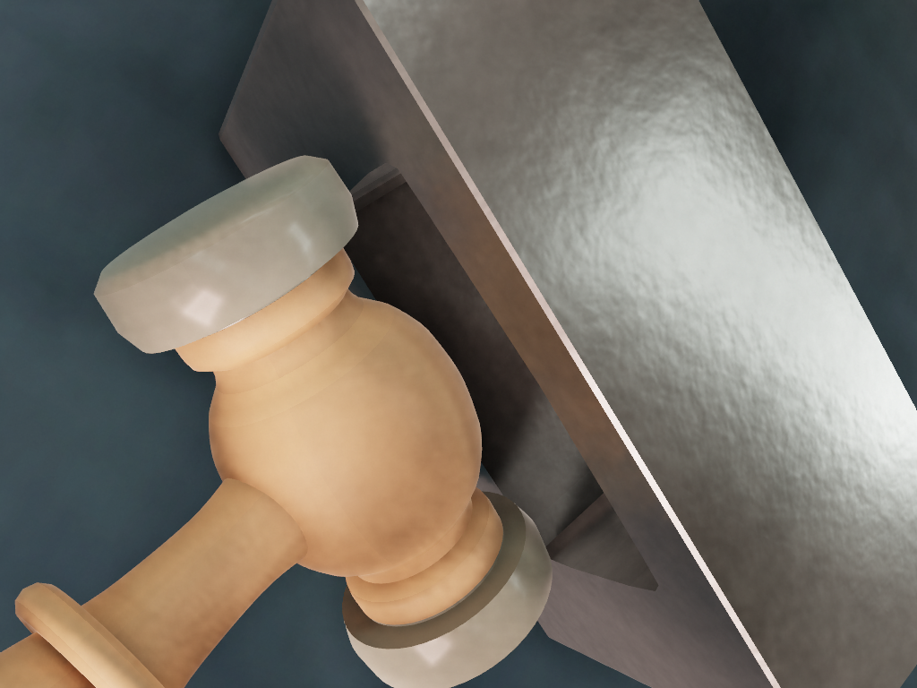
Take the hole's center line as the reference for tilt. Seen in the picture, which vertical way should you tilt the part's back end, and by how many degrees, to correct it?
Up, 7.8°

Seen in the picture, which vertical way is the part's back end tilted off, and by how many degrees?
Down, 7.8°

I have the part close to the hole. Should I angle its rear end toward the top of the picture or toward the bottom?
Top

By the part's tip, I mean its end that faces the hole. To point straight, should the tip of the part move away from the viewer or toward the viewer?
toward

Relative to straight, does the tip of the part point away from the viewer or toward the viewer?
away

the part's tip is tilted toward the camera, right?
no

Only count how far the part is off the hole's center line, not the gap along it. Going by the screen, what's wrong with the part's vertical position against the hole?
It's high

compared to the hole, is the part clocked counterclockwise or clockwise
clockwise

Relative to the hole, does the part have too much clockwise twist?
Yes.

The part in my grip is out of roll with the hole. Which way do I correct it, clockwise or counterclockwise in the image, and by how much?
Counterclockwise, by 13.8°.
